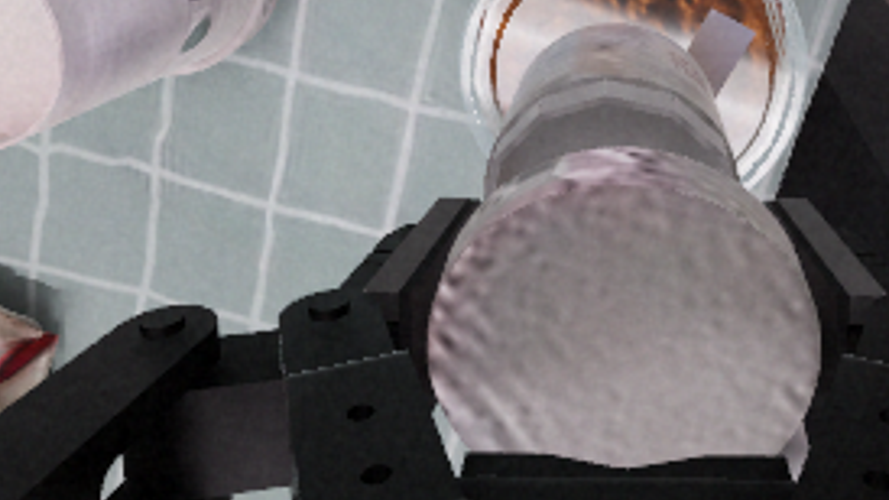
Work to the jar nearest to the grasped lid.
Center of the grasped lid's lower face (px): (622, 313)
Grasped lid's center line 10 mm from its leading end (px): (622, 357)
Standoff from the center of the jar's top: 32.0 mm
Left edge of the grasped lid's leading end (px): (440, 308)
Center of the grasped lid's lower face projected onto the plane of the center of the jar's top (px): (623, 204)
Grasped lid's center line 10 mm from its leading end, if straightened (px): (622, 358)
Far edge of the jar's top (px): (608, 330)

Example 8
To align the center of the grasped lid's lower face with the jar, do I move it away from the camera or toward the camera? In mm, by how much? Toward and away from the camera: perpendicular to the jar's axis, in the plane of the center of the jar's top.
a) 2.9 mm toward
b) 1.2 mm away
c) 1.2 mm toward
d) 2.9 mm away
d
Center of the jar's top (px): (610, 218)
